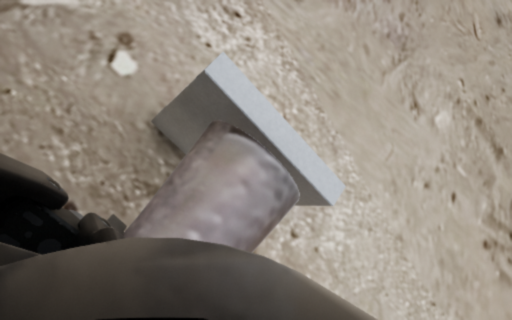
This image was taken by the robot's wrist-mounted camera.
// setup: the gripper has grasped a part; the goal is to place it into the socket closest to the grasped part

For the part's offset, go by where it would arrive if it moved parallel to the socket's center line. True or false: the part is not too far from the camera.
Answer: True
